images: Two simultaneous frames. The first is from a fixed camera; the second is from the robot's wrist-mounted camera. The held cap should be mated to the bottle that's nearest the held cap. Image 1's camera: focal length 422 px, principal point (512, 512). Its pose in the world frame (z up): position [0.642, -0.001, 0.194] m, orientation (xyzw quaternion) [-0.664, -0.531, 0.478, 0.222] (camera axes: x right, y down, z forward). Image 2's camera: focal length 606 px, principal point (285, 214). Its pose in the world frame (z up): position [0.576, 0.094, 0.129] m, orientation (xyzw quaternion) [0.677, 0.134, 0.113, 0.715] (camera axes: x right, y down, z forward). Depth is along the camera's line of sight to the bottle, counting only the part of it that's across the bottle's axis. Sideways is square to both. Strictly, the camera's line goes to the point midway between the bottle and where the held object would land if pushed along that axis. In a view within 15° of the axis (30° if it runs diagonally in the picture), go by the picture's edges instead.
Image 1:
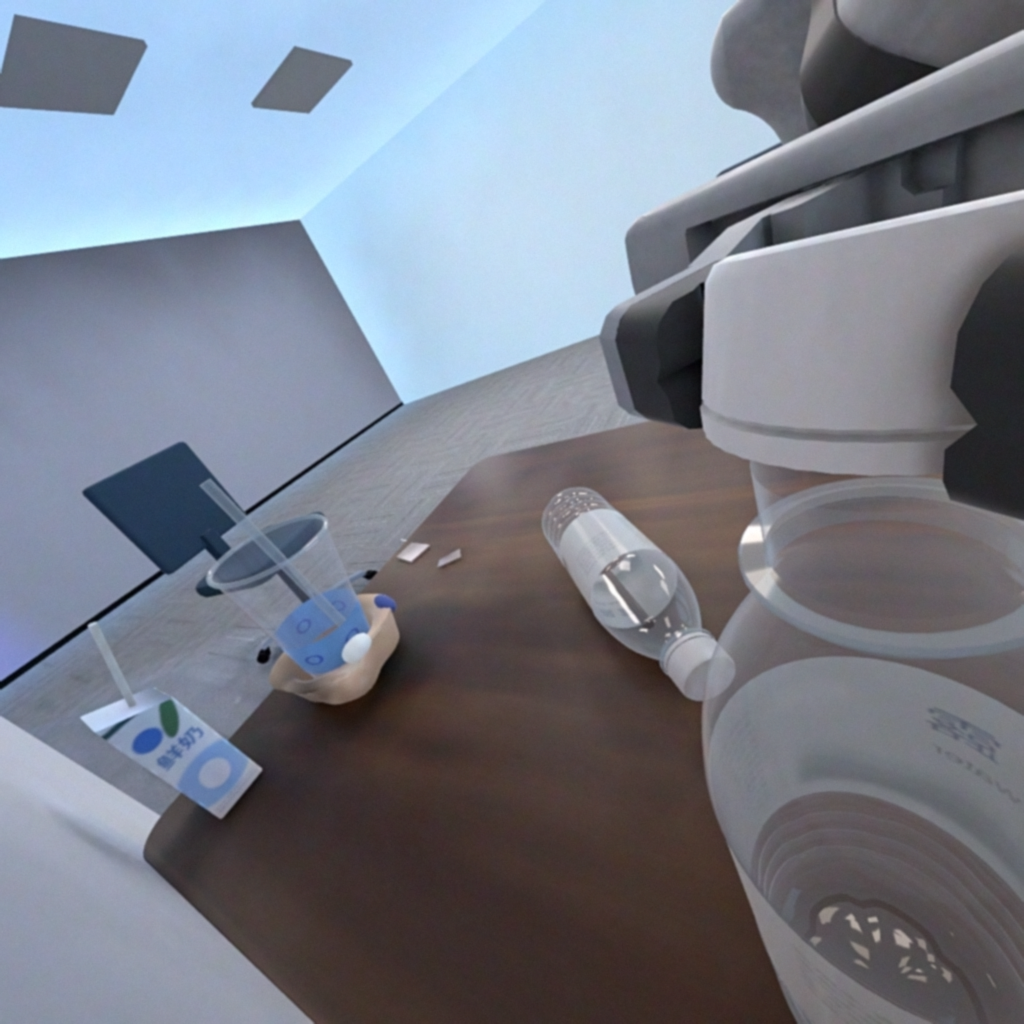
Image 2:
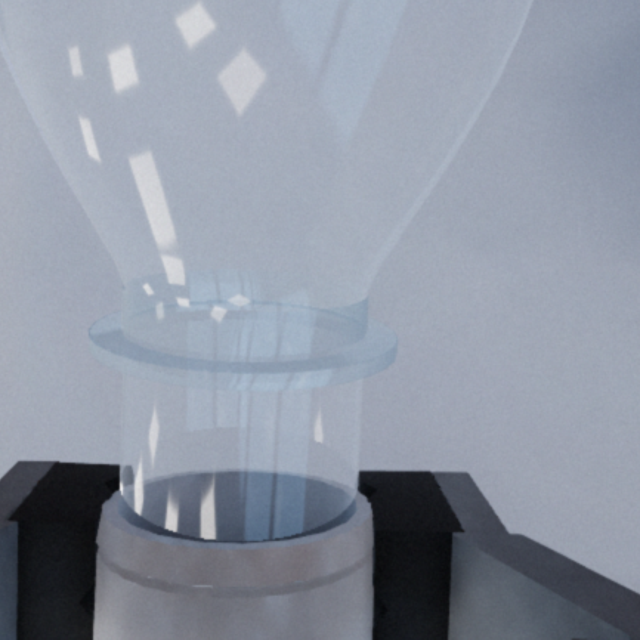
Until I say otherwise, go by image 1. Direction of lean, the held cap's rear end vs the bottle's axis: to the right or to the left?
Right
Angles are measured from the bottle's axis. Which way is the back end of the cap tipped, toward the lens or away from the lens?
Away from the lens
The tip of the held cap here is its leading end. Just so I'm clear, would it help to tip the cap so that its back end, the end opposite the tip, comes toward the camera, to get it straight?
Yes
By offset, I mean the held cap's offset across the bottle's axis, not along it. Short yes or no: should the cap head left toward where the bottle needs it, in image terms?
No
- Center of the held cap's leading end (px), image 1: (857, 419)
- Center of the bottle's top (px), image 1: (880, 542)
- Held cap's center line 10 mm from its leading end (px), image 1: (873, 321)
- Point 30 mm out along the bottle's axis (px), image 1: (877, 307)
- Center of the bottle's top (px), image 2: (245, 344)
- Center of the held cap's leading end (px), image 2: (238, 500)
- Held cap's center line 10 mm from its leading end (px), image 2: (236, 594)
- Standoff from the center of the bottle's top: 19.1 mm
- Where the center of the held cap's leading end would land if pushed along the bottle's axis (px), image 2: (244, 338)
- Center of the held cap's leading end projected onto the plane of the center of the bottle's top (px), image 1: (862, 551)
